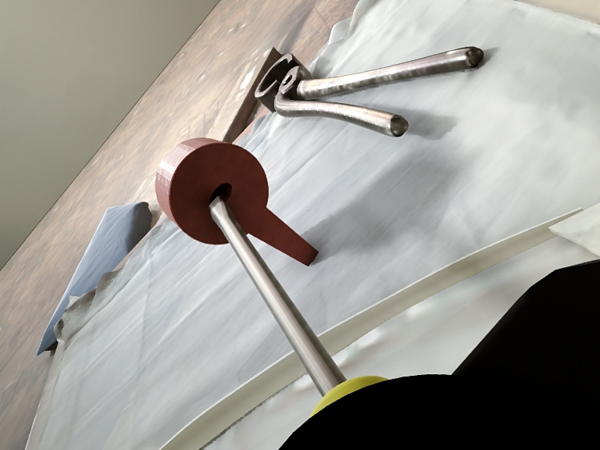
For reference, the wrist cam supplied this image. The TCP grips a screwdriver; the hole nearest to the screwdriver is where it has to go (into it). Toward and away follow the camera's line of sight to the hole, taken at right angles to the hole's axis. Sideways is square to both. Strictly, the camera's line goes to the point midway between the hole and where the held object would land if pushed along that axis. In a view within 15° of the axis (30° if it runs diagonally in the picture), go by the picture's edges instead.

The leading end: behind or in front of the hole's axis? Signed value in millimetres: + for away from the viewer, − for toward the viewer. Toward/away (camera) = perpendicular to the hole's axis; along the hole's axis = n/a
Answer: -2.1

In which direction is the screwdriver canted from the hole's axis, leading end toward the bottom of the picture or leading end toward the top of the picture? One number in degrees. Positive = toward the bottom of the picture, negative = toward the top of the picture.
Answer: -10

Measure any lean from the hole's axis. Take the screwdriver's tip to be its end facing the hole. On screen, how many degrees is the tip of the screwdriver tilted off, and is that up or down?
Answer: 10°, up
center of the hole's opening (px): (221, 194)
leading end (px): (213, 201)
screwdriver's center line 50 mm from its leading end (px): (240, 242)
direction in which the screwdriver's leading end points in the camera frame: [-0.35, -0.36, 0.86]
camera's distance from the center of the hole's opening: 26.0 cm
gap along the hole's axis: 1.7 mm
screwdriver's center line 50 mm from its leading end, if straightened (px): (250, 224)
